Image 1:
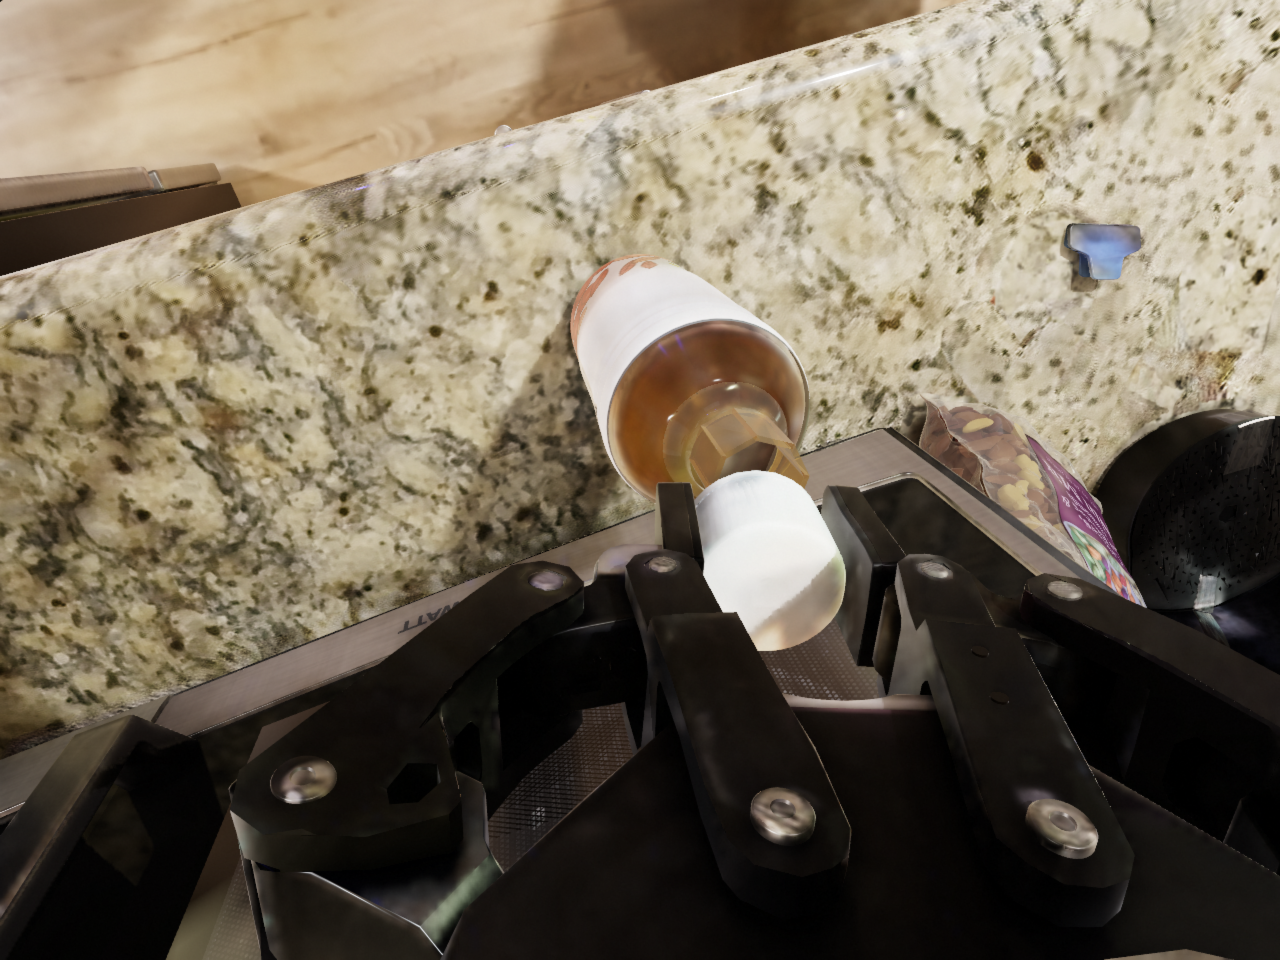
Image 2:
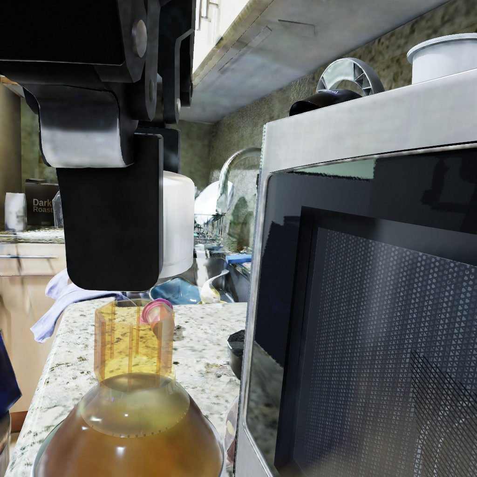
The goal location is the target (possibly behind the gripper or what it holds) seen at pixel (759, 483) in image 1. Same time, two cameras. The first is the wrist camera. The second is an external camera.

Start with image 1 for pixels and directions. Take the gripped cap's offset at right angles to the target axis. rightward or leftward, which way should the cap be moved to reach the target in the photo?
rightward
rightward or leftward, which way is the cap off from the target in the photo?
leftward
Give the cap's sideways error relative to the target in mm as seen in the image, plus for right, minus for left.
-8 mm
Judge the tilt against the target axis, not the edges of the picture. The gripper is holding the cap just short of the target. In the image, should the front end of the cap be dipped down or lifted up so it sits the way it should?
down
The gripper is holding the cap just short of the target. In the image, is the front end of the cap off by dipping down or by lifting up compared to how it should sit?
up
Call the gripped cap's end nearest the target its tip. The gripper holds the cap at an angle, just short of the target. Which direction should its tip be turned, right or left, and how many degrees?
Left, 9.0 degrees
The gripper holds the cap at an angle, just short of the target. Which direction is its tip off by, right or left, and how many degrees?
Right, 9.0 degrees
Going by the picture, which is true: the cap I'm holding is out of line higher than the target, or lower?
lower
